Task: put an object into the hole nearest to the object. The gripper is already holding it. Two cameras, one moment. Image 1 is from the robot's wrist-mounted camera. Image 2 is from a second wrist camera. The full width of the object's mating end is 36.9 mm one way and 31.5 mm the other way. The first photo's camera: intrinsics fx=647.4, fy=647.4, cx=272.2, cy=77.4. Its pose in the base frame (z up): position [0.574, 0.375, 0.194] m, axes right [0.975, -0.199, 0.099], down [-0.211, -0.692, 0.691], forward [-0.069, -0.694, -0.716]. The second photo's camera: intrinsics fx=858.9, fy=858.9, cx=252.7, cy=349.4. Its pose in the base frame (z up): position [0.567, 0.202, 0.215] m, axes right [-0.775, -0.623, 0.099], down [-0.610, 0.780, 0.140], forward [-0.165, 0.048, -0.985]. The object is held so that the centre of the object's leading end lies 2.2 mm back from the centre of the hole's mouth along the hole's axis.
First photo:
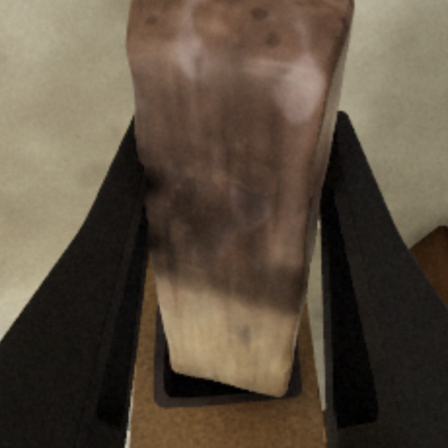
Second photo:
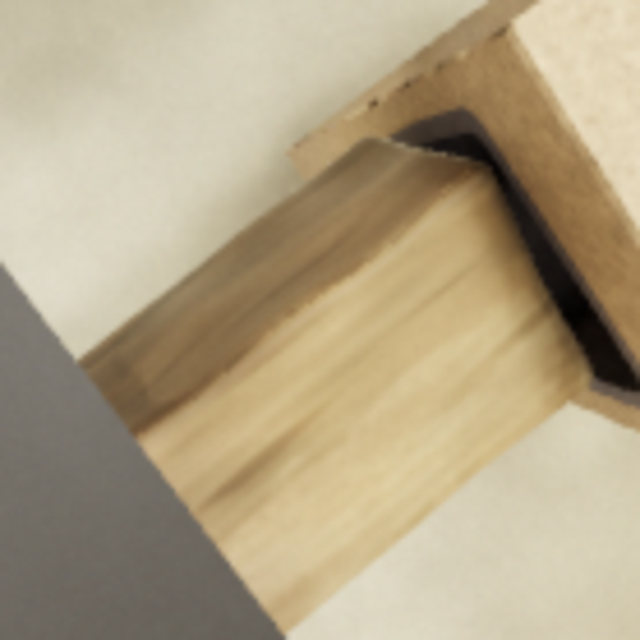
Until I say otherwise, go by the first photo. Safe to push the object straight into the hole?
Not yet. Tilt the object's back end 3° farther from the camera, pivoting on its leading end. Roll it 18° counterclockwise, as seen from its back end. Move the object 0.4 cm left. Then slide it straight in.

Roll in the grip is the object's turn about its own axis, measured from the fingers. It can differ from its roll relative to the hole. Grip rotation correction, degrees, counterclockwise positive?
+14°

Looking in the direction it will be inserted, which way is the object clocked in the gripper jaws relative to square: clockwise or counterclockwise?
Clockwise
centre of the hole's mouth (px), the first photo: [226, 340]
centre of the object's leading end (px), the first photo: [238, 337]
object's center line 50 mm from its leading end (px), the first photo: [239, 262]
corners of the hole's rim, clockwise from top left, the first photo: [166, 294], [281, 288], [292, 390], [163, 399]
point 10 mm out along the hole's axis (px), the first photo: [226, 325]
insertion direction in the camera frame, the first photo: [-0.06, 0.72, 0.69]
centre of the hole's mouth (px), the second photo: [510, 262]
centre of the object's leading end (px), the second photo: [482, 248]
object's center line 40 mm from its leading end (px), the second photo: [248, 435]
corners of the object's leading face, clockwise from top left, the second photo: [369, 124], [494, 156], [606, 383], [474, 310]
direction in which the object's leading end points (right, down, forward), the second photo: [0.78, -0.62, 0.05]
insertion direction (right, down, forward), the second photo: [0.80, -0.60, 0.00]
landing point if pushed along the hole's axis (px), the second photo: [495, 238]
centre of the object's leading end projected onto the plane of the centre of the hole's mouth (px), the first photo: [238, 340]

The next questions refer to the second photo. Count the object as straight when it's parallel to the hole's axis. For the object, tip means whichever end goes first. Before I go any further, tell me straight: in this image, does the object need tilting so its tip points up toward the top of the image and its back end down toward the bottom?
No

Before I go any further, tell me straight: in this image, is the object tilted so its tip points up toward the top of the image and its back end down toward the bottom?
Yes
